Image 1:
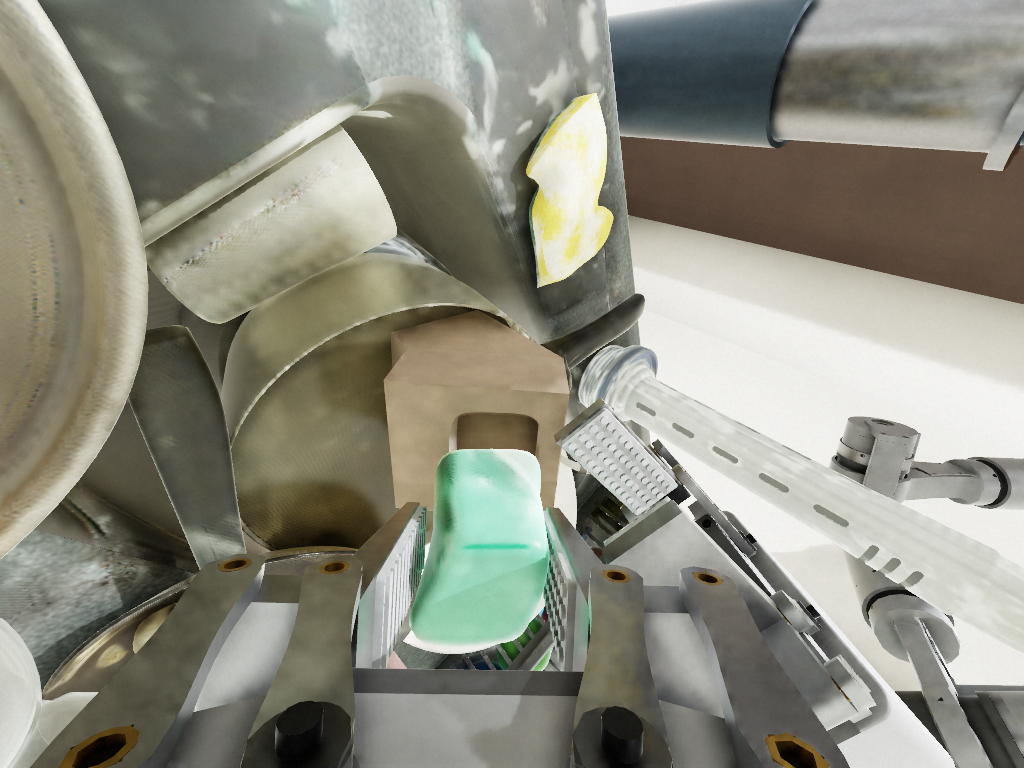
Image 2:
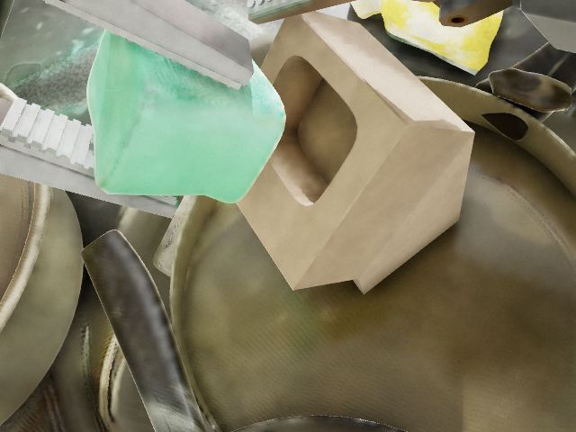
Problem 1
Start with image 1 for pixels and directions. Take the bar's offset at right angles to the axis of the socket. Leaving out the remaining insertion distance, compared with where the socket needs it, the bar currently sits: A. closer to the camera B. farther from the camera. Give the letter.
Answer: A

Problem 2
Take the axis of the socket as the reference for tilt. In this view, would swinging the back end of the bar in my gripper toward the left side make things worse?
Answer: No

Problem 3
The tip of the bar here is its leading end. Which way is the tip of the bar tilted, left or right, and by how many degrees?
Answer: Left, 3 degrees

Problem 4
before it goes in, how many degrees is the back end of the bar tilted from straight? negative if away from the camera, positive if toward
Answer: +4°

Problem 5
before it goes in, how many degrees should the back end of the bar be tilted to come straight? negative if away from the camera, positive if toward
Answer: -4°
